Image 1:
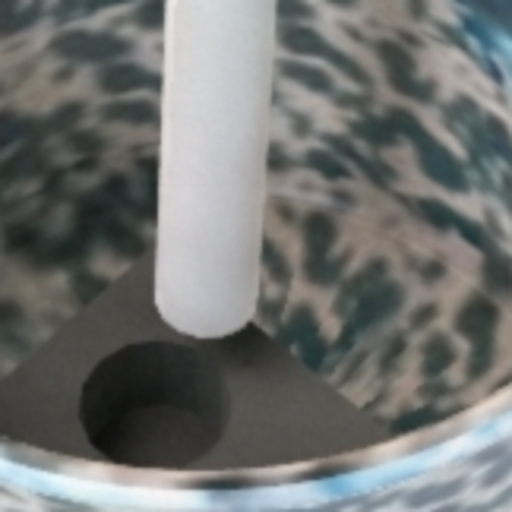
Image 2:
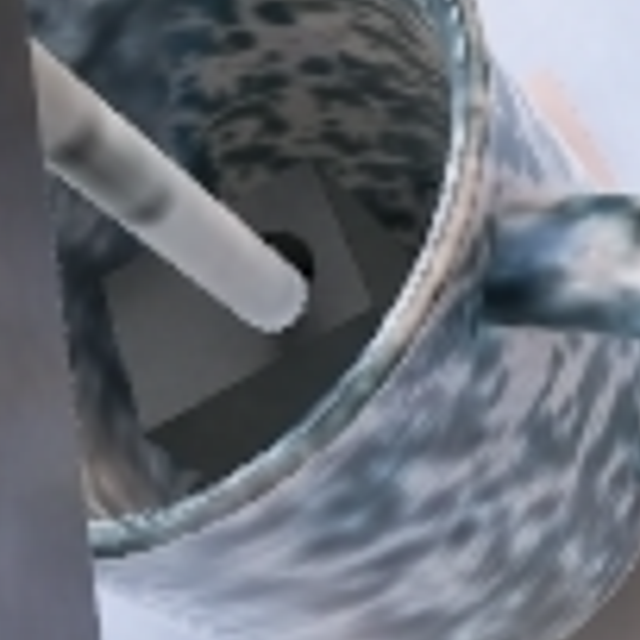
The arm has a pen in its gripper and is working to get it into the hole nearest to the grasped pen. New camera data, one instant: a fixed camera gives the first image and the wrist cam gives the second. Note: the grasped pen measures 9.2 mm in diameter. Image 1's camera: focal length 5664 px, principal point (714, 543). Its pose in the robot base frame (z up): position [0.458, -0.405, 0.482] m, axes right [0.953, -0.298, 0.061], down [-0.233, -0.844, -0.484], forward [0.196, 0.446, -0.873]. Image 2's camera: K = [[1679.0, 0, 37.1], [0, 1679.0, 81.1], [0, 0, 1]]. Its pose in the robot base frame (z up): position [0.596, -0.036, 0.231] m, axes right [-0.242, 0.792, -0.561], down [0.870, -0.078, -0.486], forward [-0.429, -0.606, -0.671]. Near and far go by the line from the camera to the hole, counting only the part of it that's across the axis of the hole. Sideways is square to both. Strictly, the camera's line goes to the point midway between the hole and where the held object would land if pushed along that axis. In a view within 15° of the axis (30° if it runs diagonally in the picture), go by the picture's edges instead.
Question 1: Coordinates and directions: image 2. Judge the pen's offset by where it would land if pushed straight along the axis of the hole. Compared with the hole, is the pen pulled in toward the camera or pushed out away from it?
Pulled in
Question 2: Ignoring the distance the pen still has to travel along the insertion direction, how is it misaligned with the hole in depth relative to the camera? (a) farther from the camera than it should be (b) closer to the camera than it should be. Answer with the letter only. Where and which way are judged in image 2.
b
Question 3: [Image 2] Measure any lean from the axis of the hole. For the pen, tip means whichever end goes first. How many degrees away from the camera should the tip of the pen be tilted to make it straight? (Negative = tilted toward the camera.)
-7°
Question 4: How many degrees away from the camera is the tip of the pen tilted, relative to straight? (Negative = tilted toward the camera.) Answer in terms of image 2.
7°
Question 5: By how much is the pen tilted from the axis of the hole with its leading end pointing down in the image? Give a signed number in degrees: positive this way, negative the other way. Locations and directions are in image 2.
0
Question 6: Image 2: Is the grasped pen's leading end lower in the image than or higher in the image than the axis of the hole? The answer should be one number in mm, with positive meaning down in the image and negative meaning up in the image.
2
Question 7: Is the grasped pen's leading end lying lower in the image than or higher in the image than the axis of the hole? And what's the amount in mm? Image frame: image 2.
Lower, 2 mm
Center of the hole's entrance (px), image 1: (155, 405)
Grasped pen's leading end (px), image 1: (205, 310)
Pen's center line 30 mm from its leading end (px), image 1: (216, 96)
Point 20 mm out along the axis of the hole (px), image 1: (149, 288)
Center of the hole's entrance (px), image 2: (270, 275)
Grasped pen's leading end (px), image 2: (279, 302)
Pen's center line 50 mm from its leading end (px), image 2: (101, 154)
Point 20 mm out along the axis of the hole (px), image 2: (198, 213)
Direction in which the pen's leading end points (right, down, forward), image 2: [0.50, 0.43, 0.75]
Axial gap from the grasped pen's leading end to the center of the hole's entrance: 5 mm
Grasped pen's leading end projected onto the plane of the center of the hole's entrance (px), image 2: (296, 317)
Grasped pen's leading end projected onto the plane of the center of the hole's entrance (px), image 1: (206, 340)
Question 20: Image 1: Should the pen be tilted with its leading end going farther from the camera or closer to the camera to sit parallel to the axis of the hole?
Farther
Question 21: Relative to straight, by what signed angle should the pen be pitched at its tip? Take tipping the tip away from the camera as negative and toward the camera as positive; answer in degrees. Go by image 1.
-6°
